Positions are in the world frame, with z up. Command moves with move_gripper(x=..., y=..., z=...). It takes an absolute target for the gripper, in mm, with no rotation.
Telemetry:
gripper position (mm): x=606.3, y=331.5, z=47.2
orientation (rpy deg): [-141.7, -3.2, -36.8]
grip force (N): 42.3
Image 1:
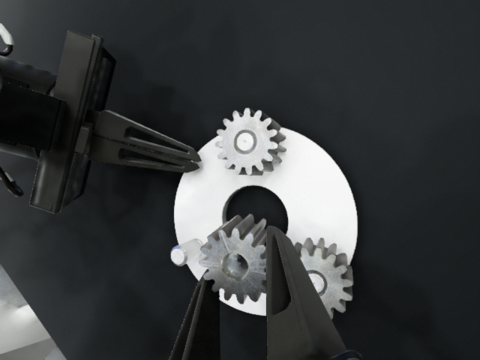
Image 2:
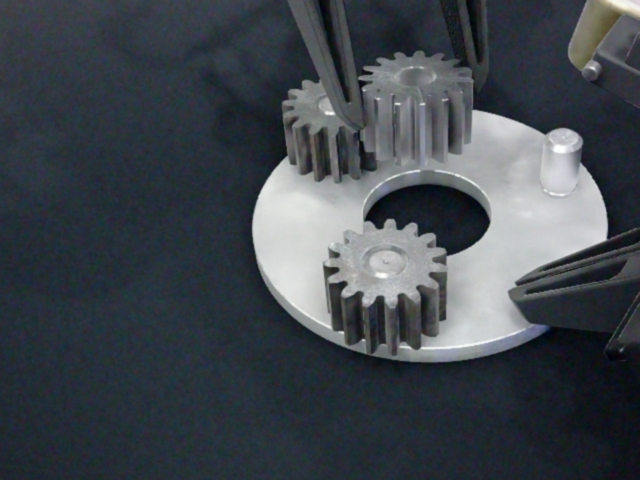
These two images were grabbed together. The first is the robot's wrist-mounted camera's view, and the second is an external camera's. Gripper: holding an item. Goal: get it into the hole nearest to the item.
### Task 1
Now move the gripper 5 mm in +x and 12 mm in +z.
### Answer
move_gripper(x=611.3, y=331.5, z=59.2)
